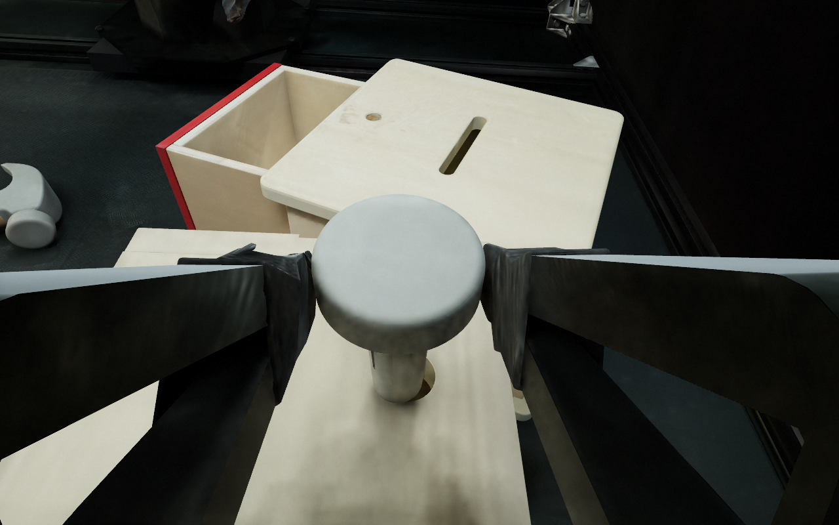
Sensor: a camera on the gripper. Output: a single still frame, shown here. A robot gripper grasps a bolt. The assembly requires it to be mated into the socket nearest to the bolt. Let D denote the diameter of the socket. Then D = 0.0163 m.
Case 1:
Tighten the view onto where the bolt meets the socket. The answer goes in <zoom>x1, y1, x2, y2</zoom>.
<zoom>270, 230, 550, 510</zoom>
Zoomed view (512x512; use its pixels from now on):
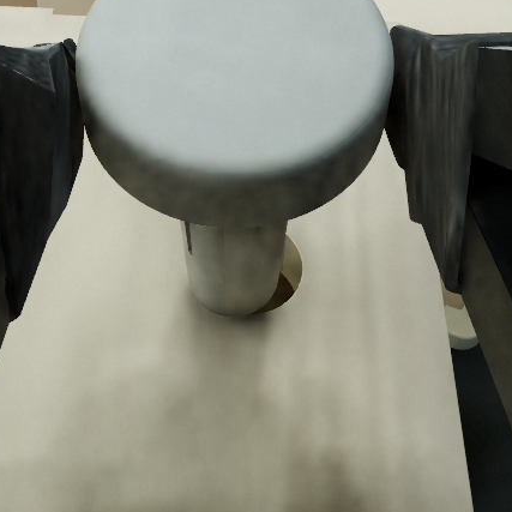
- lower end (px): x=233, y=274
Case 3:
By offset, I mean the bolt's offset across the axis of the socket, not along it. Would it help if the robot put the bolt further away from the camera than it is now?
Yes
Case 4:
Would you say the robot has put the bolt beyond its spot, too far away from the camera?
No
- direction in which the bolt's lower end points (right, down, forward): [-0.04, 0.62, 0.78]
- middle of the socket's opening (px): x=249, y=265
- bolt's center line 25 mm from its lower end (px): x=234, y=190
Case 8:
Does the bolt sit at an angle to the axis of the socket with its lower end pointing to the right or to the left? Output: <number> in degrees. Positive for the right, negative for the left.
1
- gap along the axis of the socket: 1 mm
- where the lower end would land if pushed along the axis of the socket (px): x=233, y=278
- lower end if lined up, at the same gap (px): x=249, y=261
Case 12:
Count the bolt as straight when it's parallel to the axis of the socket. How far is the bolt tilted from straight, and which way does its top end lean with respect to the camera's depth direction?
5 degrees, top end toward the camera
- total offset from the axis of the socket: 3 mm
